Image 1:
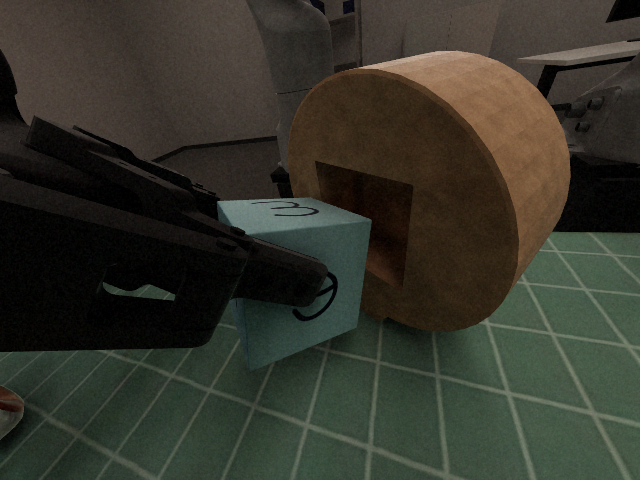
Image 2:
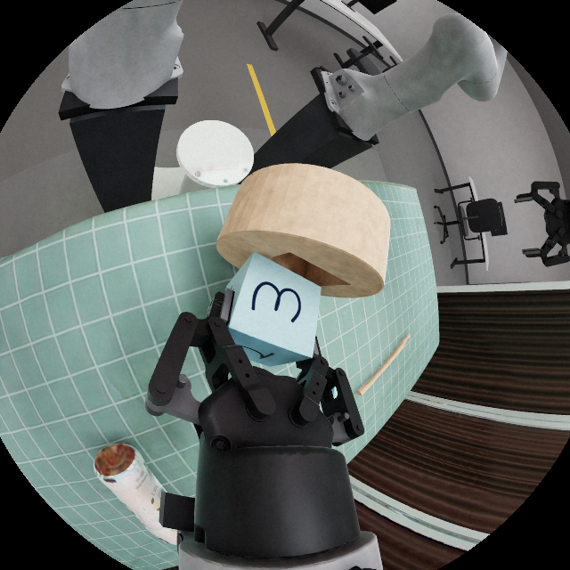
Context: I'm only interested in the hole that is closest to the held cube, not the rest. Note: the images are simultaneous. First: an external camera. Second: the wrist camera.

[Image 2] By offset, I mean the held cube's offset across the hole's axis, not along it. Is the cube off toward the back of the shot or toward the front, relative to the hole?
Toward the back
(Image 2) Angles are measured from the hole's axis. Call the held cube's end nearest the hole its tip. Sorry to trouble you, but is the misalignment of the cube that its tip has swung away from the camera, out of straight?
Yes
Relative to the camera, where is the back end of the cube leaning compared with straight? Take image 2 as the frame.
Toward the camera
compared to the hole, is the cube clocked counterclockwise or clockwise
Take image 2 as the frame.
counterclockwise
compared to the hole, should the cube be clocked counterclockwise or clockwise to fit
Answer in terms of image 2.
clockwise
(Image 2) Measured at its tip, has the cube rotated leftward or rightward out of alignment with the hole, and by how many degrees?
Leftward, 2°
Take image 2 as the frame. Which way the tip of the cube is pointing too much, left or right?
It points too much to the left.
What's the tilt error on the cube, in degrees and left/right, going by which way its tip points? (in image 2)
2° left
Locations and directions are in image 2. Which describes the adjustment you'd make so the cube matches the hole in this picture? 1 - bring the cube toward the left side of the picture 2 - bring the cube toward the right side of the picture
2
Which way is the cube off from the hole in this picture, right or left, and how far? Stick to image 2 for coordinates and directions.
Left, 21.5 mm
